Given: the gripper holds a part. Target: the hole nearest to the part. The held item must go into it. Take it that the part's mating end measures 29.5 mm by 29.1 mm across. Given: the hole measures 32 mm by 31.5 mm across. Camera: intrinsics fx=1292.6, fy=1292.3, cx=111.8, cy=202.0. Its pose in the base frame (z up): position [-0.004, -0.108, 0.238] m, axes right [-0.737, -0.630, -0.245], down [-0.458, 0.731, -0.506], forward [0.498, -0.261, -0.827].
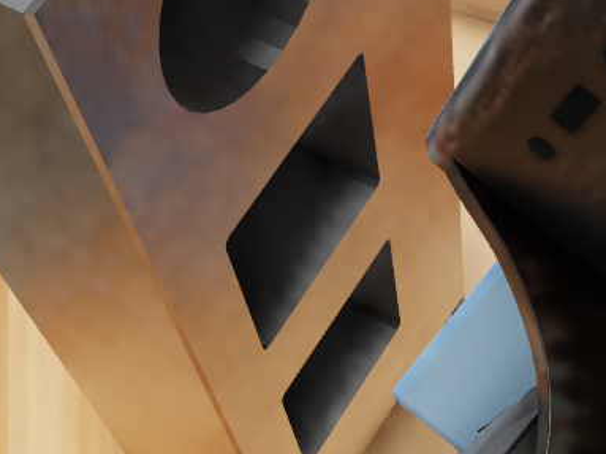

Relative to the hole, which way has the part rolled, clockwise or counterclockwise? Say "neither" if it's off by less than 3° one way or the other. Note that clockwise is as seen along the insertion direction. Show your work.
Across its leading end, its midline runs from (396, 396) to (544, 212)
Matched to the hole, that would run from (397, 391) to (539, 221)
So it's rolled about 18° counterclockwise
=> counterclockwise
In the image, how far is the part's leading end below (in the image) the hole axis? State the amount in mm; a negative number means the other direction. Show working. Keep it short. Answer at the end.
Leading end at (470, 304), hole at (310, 209)
Gap along the axis ≈ 24.1 mm
Pushed straight in, it lands at (304, 223)
Its miss has a component of 16.1 px down in the image
Scale that way ≈ 7.59 px/mm
Offset = 16.1 / 7.59 = 2.1 mm
=> 2.1
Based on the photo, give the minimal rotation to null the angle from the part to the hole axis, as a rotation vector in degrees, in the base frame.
[-1, 13, 7]
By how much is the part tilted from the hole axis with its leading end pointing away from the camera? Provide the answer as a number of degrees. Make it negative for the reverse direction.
-9
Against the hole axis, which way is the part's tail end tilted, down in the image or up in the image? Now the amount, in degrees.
down, 12°
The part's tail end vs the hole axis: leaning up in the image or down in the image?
down
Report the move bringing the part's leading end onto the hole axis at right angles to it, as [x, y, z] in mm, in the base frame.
[0.1, -1.8, 1.1]
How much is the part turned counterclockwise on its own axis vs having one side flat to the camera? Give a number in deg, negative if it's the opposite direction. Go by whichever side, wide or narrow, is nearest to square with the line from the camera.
-3
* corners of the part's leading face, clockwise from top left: (550, 192), (540, 228), (403, 397), (387, 394)
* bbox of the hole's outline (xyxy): [223, 49, 381, 353]
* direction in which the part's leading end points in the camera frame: [-0.74, -0.60, 0.31]
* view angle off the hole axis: 69°
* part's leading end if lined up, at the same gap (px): (477, 288)
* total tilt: 15°
